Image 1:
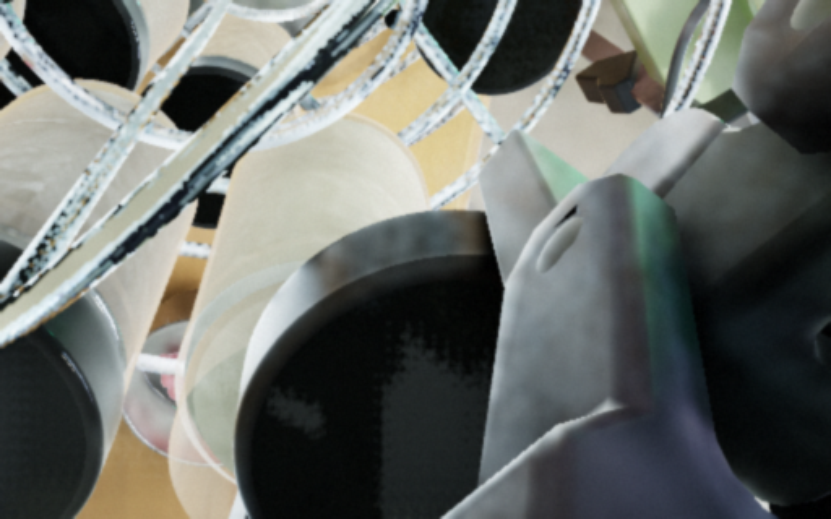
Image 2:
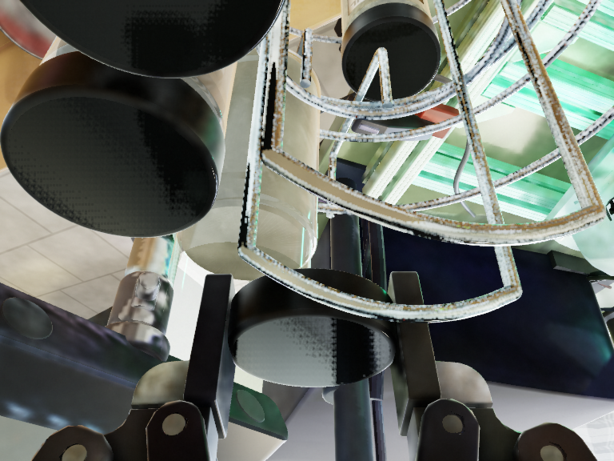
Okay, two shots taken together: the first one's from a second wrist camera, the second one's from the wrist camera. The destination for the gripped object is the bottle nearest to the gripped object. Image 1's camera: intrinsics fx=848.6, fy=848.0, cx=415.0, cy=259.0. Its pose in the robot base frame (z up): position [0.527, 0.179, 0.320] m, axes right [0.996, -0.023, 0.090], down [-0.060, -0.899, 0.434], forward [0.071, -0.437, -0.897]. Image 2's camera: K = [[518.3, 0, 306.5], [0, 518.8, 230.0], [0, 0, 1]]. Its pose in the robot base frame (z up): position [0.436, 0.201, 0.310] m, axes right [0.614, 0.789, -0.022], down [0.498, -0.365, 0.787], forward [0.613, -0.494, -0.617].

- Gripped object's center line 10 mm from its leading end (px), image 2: (311, 346)
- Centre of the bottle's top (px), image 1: (327, 402)
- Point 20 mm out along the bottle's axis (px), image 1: (327, 499)
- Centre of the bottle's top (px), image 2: (244, 247)
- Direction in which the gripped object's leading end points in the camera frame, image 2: [0.01, -0.78, 0.62]
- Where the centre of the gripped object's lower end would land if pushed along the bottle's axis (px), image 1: (424, 304)
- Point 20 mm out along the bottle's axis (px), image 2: (237, 306)
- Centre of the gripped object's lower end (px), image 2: (312, 313)
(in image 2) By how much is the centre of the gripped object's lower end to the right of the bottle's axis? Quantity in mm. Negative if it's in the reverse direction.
20.6
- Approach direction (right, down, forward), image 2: [0.02, -0.79, 0.62]
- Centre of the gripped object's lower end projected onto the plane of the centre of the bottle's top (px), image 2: (313, 252)
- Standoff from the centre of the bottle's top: 20.7 mm
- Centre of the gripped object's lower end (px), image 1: (442, 391)
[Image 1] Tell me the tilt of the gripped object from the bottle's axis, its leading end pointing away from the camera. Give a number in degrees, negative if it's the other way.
1
